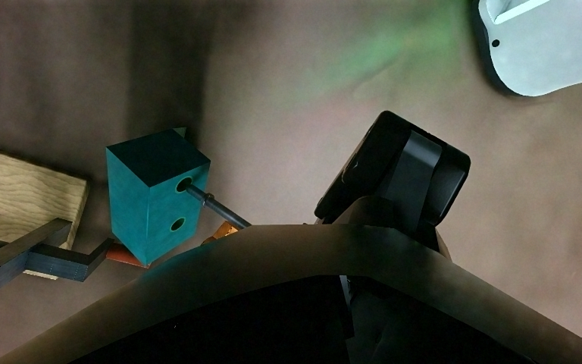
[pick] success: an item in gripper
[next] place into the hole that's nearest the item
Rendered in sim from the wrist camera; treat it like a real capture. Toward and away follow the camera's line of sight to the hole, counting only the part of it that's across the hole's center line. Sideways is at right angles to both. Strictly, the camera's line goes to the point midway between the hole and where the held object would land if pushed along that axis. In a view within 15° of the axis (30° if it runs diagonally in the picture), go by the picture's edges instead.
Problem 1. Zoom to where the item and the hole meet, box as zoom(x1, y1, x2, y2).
zoom(140, 130, 240, 230)
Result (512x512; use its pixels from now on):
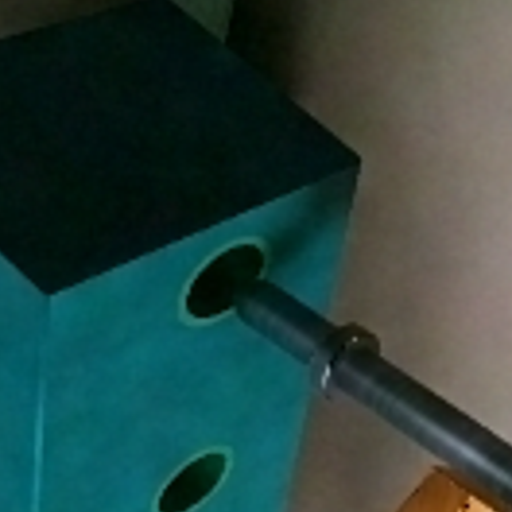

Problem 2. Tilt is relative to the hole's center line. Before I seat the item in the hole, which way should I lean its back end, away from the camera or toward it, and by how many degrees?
Away from the camera, by 6 degrees.

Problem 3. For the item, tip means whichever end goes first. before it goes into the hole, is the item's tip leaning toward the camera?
no

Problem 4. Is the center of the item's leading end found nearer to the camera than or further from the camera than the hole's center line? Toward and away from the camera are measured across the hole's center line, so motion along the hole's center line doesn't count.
Further

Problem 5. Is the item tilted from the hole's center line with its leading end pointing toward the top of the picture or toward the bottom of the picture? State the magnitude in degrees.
Down, 6°

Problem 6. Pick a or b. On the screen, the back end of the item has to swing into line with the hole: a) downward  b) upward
a
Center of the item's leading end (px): (244, 293)
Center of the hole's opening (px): (225, 281)
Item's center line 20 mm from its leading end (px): (343, 361)
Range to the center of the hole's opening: 22.2 cm
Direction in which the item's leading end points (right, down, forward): [-0.82, -0.48, 0.33]
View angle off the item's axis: 55°
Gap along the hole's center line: 1.4 mm
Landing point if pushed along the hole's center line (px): (237, 287)
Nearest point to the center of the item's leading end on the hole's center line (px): (231, 287)
